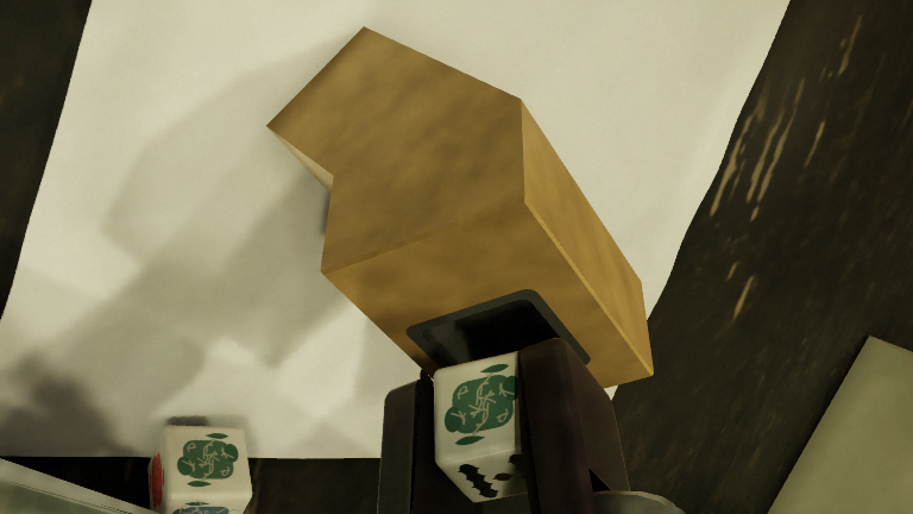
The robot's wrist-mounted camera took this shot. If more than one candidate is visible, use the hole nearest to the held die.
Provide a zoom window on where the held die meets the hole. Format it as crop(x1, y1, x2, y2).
crop(290, 164, 640, 514)
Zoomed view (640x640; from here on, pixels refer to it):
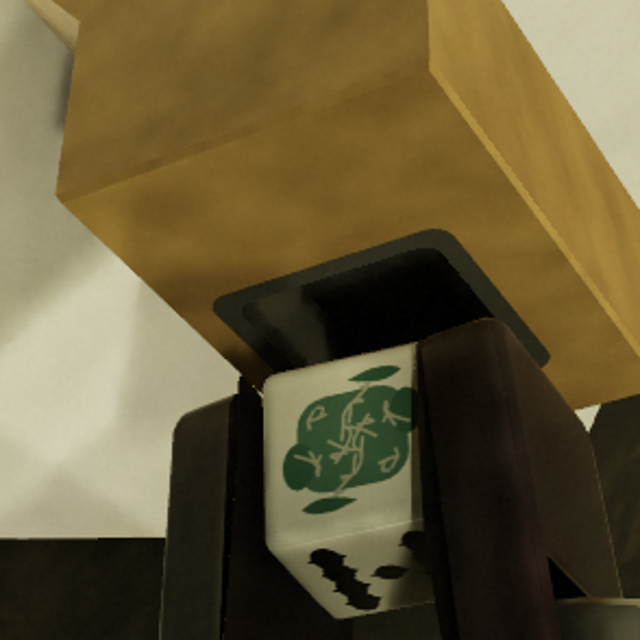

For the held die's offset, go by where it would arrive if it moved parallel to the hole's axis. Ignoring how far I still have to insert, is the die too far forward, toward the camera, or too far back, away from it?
It's too far forward.

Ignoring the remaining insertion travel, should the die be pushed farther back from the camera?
Yes.

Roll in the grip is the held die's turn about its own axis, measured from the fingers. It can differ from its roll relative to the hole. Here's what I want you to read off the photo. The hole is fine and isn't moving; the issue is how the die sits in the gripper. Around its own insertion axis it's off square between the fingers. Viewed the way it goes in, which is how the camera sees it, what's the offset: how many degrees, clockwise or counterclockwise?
9 degrees clockwise

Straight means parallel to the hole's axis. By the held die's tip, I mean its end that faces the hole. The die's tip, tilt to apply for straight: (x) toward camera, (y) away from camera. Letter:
y

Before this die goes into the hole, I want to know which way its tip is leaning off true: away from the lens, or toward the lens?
Toward the lens

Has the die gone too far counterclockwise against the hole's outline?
No

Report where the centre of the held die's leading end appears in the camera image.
(379, 396)

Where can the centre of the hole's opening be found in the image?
(384, 333)

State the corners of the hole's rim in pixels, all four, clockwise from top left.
(233, 307), (434, 242), (529, 358), (339, 412)

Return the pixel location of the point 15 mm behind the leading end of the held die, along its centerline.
(391, 558)

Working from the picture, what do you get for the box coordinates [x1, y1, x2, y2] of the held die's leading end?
[257, 329, 494, 456]

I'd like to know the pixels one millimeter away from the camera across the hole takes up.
6.4

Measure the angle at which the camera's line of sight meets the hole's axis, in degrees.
55°

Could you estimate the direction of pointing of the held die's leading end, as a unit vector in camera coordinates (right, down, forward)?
[-0.04, -0.79, 0.61]

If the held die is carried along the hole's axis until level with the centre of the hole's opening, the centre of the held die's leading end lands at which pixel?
(378, 319)

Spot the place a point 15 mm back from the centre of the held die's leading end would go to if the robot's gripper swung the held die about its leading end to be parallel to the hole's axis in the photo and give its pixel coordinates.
(381, 555)
